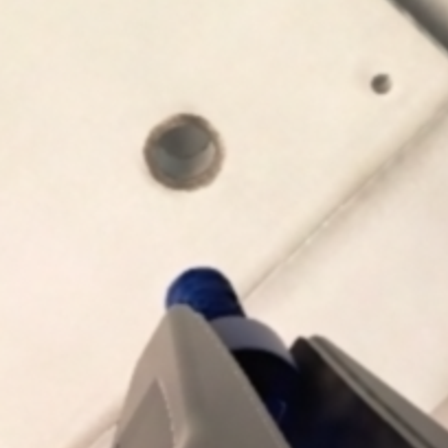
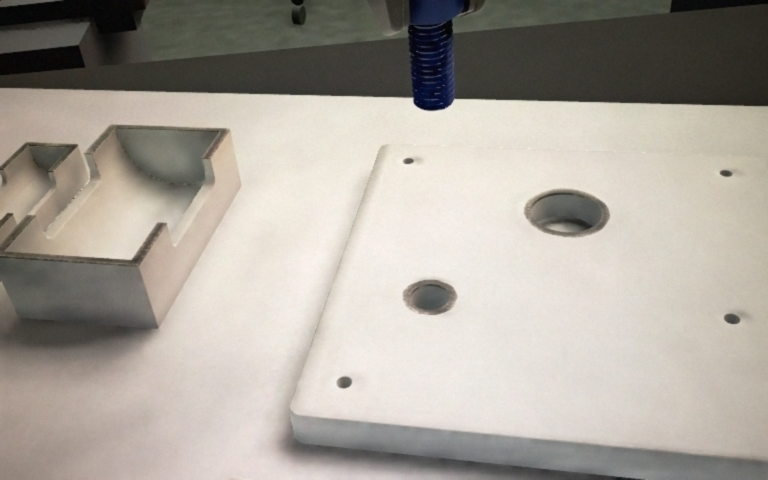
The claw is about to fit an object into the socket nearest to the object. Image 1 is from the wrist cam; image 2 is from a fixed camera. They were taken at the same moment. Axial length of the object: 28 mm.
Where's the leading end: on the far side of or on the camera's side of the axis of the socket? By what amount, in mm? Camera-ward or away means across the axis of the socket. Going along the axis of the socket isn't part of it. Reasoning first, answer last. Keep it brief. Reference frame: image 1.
Image 1: leading end at [198, 298], socket at [184, 153]
Image 2: leading end at [434, 100], socket at [429, 296]
Let g be the gap along the axis, d the offset away from image 1's camera, and s the offset to the right in image 1
s ≈ 0.2 mm
In image 1 it looks 16.6 mm out along the axis: 0.39 g + 0.92 d = 16.6
In image 2 it looks 37.8 mm out along the axis: 0.75 g + 0.51 d - 0.41 s = 37.8
Solving: g = 53.7 mm, d = -4.7 mm
Final answer: Camera's side, 4.7 mm
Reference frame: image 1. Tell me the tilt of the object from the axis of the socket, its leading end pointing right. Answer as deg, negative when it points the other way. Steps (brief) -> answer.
Leading end at [198, 298]
10 mm back along its center line: [213, 333]
If it were straight, that would be at [202, 345]
The difference has a component of 11.0 px right
At about 9.35 px/mm, that's 11.0 / 9.35 = 1.2 mm
Its tail end leans asin(1.2 / 10) = 7° that way, so its leading end points left
Final answer: -7
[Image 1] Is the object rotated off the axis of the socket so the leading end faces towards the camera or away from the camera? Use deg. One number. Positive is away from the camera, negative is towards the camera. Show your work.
Leading end at [198, 298]
10 mm back along its center line: [213, 333]
If it were straight, that would be at [202, 345]
The difference has a component of 9.6 px towards the camera
At about 8.3 px/mm, that's 9.6 / 8.3 = 1.2 mm
Its tail end leans asin(1.2 / 10) = 7° that way, so its leading end points away from the camera
Final answer: 7
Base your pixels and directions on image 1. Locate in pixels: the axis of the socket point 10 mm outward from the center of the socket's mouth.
[186, 179]
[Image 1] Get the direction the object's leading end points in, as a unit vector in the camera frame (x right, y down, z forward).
[-0.17, -0.12, 0.98]
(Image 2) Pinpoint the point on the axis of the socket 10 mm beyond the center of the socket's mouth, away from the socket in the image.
[428, 263]
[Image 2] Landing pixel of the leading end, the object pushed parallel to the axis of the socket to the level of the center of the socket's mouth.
[442, 306]
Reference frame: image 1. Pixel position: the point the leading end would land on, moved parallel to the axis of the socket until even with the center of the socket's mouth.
[183, 125]
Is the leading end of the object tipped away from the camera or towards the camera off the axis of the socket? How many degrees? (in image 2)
Away, 9°
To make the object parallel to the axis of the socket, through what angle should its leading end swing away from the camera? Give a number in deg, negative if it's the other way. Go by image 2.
-9
